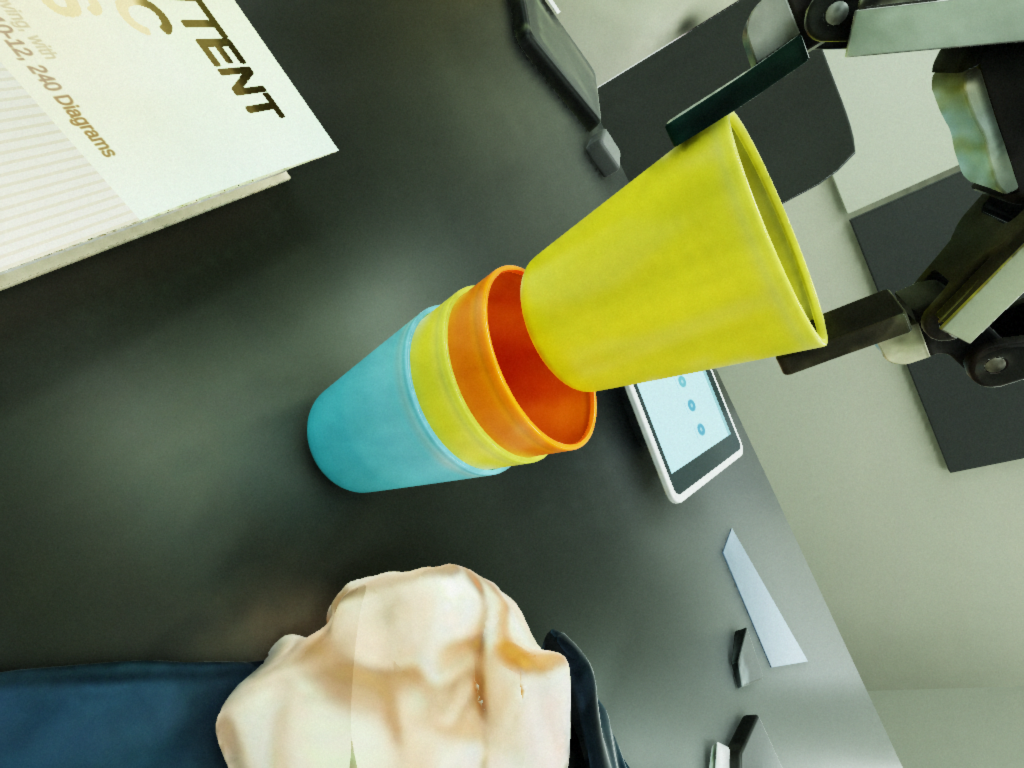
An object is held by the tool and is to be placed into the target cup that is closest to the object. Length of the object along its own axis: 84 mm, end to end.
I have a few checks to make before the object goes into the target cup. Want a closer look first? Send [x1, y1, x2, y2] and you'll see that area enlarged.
[260, 110, 790, 640]
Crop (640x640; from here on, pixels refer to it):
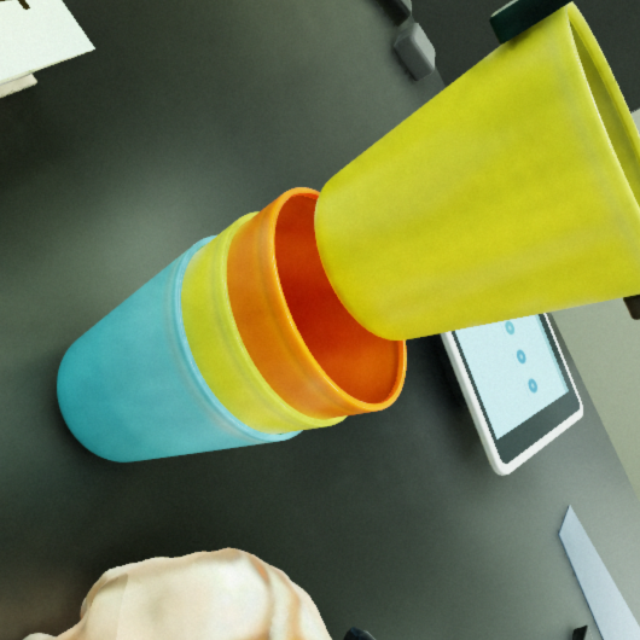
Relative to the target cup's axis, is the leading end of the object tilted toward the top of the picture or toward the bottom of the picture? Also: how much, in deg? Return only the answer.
Up, 0.3 degrees
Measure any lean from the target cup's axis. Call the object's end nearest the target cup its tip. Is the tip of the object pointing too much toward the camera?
No
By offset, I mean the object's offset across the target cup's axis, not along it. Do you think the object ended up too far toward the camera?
No
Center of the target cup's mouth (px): (346, 295)
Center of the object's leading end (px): (361, 262)
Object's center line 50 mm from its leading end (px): (504, 197)
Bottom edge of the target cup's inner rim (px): (391, 397)
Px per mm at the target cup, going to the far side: 1.4
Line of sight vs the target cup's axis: 63.7 degrees
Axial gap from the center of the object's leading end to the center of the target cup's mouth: 7.7 mm
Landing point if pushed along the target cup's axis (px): (342, 271)
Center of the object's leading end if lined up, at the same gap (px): (366, 287)
